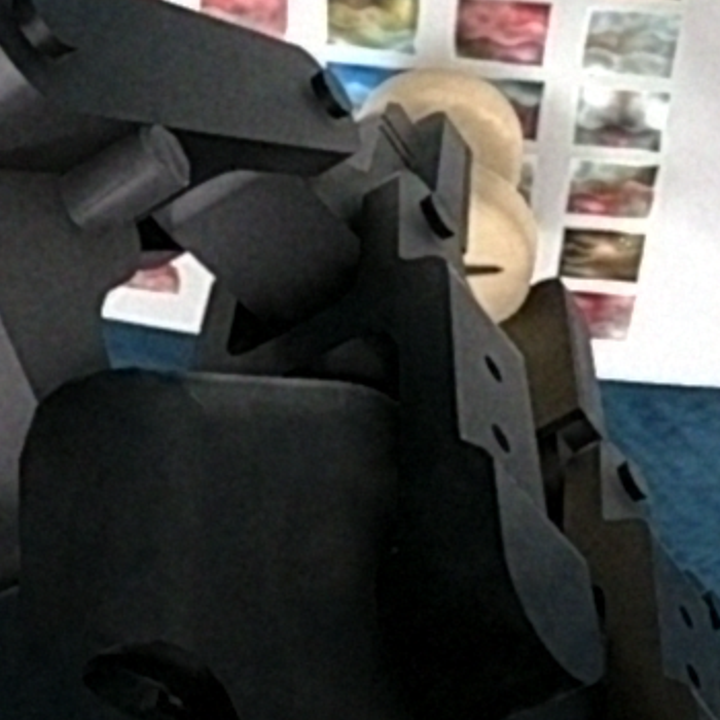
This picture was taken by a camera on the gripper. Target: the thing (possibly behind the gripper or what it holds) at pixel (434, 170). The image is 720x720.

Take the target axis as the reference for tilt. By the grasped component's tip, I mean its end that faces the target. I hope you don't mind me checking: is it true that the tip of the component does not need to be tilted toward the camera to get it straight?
No

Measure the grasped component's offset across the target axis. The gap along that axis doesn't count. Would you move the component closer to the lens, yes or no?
Yes

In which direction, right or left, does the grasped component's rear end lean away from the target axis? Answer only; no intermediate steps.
Left

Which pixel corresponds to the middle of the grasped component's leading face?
(451, 232)

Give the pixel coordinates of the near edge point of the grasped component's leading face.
(461, 156)

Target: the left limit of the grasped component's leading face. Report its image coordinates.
(366, 217)

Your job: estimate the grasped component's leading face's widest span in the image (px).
176 px

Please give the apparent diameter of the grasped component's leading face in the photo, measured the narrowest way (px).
148 px

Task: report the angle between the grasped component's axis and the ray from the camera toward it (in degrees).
31.5 degrees

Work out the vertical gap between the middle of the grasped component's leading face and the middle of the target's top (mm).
6.6 mm

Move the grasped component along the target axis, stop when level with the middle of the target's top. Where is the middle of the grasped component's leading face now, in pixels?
(454, 206)

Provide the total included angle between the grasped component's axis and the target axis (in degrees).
10.3 degrees
